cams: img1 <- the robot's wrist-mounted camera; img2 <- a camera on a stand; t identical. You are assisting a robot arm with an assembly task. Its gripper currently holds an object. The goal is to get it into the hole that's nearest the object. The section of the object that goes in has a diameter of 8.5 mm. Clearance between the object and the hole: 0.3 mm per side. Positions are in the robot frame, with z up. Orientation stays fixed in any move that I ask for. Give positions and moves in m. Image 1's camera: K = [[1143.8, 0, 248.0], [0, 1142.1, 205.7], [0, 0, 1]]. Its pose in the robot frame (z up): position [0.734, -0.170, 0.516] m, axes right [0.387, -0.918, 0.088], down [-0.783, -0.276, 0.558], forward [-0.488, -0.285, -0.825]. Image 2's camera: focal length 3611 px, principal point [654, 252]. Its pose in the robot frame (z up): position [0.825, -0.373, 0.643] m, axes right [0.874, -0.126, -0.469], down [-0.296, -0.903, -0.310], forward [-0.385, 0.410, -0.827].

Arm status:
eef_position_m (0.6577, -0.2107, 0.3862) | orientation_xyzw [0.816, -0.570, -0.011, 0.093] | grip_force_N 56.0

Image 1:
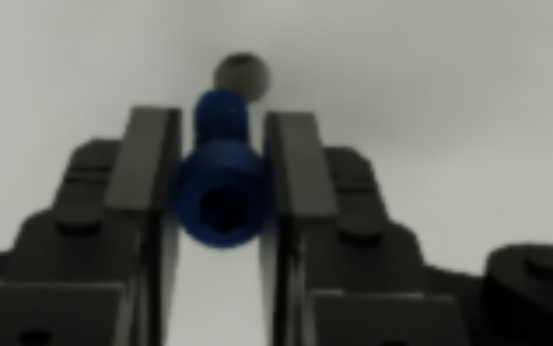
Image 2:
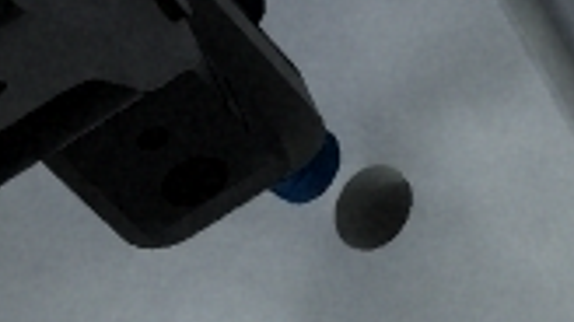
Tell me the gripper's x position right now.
0.6577
